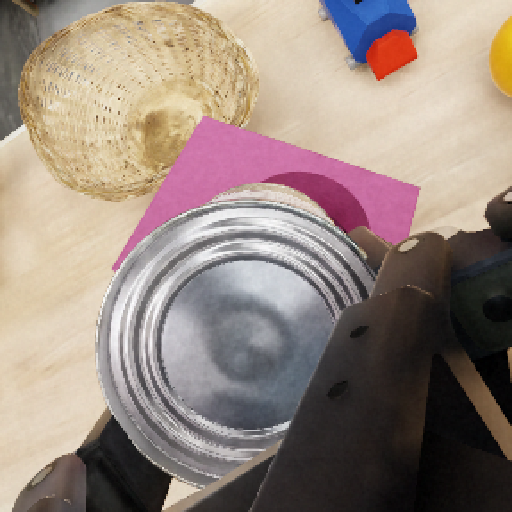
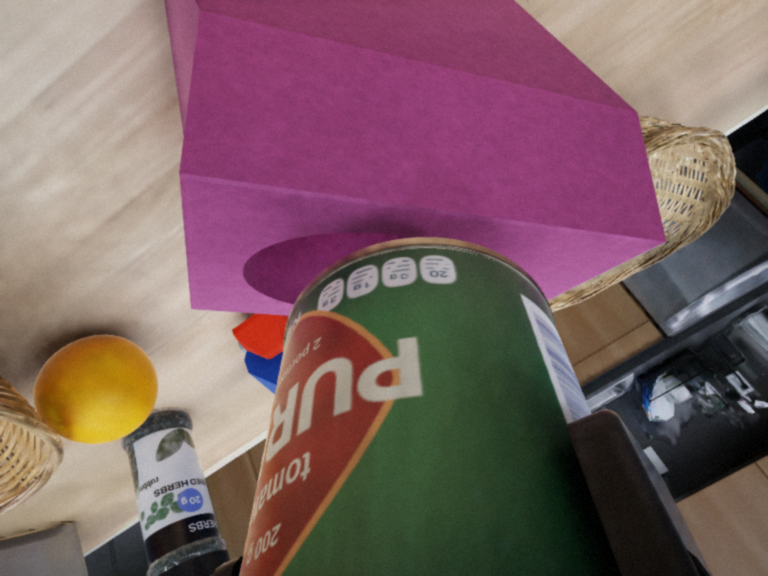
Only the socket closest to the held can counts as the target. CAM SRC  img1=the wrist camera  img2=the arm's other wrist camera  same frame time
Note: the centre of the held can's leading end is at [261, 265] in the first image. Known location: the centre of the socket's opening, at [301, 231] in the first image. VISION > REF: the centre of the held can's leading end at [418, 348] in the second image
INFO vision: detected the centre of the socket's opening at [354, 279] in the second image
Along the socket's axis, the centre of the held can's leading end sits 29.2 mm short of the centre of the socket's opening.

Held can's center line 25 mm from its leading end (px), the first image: [258, 284]
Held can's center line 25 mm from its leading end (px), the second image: [426, 431]
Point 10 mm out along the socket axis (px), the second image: [354, 309]
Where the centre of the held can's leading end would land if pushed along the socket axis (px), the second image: [413, 242]
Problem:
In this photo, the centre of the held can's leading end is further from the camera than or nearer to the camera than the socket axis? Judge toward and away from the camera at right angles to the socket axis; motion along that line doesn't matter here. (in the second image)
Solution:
Nearer
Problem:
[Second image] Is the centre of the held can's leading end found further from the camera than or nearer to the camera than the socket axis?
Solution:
Nearer
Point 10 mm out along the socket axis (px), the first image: [302, 223]
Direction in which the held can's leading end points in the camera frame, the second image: [-0.02, -0.61, 0.79]
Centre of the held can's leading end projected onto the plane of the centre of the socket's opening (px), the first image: [262, 286]
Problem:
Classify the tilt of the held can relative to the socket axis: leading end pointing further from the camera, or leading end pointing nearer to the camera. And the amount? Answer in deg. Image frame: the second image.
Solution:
33.0° further
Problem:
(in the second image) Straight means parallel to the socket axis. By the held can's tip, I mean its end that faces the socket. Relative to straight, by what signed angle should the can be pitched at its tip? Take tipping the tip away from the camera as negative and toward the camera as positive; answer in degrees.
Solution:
+33.0°
